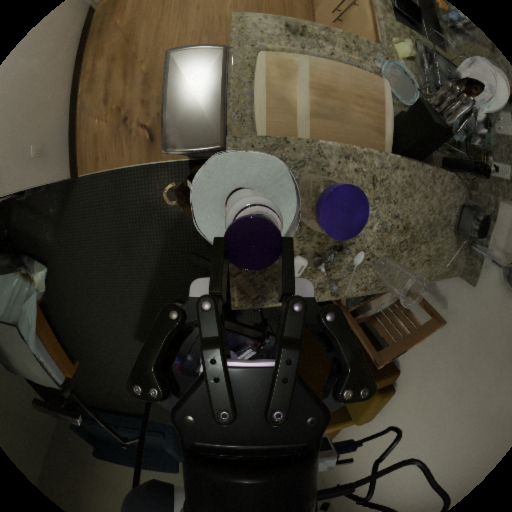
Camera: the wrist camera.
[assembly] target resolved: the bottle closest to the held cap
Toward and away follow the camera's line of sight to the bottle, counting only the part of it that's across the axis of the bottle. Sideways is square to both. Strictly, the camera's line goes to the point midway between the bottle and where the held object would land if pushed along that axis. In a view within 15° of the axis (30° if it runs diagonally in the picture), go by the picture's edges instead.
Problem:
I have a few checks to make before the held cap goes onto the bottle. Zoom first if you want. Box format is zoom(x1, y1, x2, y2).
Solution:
zoom(190, 180, 310, 300)
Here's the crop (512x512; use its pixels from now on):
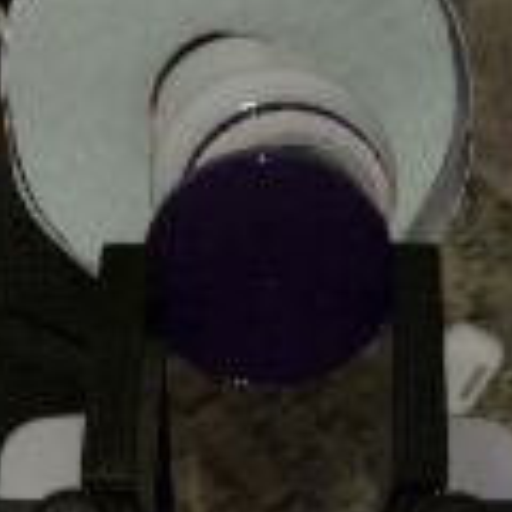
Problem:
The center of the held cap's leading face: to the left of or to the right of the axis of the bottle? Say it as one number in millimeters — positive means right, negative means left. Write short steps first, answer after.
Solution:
Leading end at (268, 265), bottle at (292, 224)
Gap along the axis ≈ 19.8 mm
Pushed straight on, it lands at (253, 226)
Its miss has a component of 36.3 px left
Scale that way ≈ 5.85 px/mm
Offset = 36.3 / 5.85 = 6.2 mm
=> -6.2
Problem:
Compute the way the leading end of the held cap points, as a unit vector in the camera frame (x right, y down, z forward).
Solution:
[-0.01, -0.46, 0.89]
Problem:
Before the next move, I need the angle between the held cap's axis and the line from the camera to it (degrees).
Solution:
24
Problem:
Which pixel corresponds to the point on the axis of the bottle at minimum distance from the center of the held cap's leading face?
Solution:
(312, 263)
